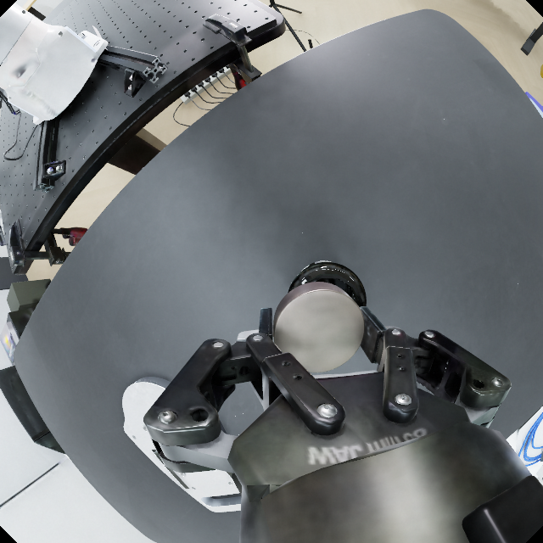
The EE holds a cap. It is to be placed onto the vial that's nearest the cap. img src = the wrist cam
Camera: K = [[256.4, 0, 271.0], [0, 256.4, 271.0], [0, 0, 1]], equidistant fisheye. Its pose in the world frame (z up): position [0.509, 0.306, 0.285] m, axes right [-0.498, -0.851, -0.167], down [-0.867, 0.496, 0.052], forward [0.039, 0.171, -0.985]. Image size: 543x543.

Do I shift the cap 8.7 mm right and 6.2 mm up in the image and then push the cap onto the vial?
No. Swing the cap's tail end 10 degrees left and 9 degrees up in the image, pivoting on its leading end. Then make that move, and slide it straight on.
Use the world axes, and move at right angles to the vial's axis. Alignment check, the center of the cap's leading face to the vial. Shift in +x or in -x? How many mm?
+x, 1.0 mm
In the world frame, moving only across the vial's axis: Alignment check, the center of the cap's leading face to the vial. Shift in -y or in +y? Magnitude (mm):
-y, 10.6 mm
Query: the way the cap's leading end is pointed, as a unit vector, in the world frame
[0.23, 0.07, -0.97]
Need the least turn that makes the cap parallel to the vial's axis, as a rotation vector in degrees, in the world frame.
[-4, 13, 0]
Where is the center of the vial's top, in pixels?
[328, 310]
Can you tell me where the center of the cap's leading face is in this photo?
[315, 322]
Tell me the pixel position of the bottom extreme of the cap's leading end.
[313, 358]
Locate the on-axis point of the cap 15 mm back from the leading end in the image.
[319, 332]
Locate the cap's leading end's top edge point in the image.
[317, 281]
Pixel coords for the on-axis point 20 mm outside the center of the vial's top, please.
[330, 316]
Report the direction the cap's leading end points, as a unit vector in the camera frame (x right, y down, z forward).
[-0.01, -0.21, 0.98]
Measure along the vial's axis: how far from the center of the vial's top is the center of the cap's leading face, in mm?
Unclear when looking along the axis: roughly 1 to 19 mm. A side view would help.
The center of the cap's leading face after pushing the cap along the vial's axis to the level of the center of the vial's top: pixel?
[315, 318]
